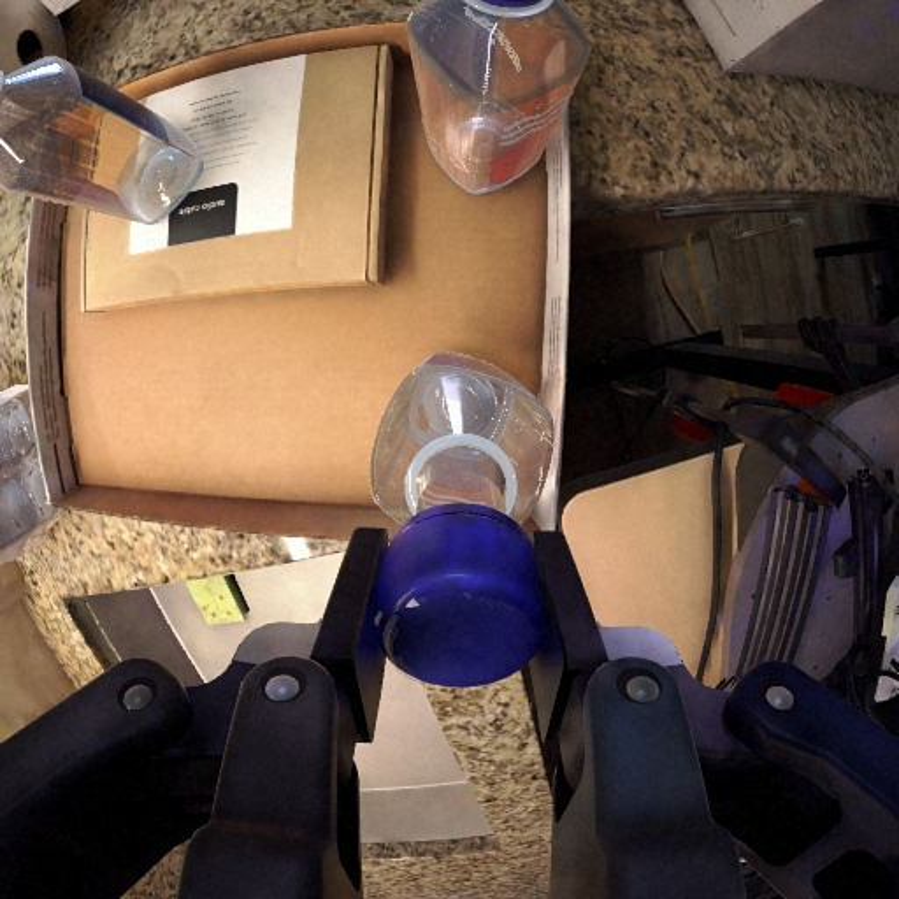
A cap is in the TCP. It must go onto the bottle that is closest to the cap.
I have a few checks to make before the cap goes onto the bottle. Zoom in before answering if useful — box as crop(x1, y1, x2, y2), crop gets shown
crop(310, 450, 620, 760)
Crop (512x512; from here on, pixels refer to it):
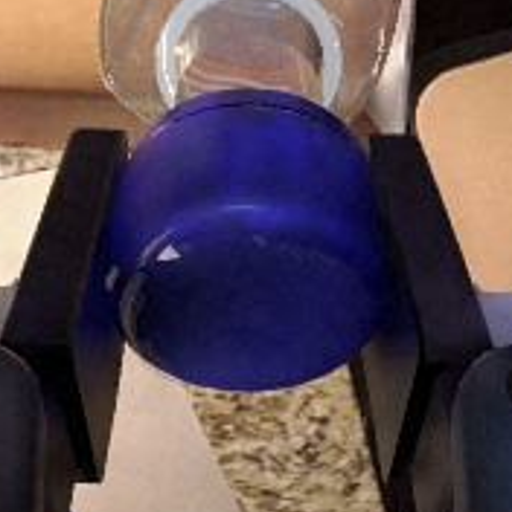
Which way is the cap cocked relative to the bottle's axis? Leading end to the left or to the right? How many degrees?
right, 1°
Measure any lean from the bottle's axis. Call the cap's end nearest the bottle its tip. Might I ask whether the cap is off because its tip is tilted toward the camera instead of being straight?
Yes
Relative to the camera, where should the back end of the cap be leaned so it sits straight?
Toward the camera
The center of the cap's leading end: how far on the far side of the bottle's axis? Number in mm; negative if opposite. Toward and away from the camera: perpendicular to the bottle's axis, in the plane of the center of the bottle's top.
-0.5
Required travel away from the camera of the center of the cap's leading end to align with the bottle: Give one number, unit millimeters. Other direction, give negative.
+0.5
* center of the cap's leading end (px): [248, 186]
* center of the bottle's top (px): [249, 105]
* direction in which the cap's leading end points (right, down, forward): [0.03, -0.41, 0.91]
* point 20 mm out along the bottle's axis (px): [250, 165]
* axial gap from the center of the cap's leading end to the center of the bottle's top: 26.6 mm
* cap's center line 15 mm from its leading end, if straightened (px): [249, 256]
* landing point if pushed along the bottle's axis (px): [248, 102]
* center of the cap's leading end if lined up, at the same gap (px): [250, 189]
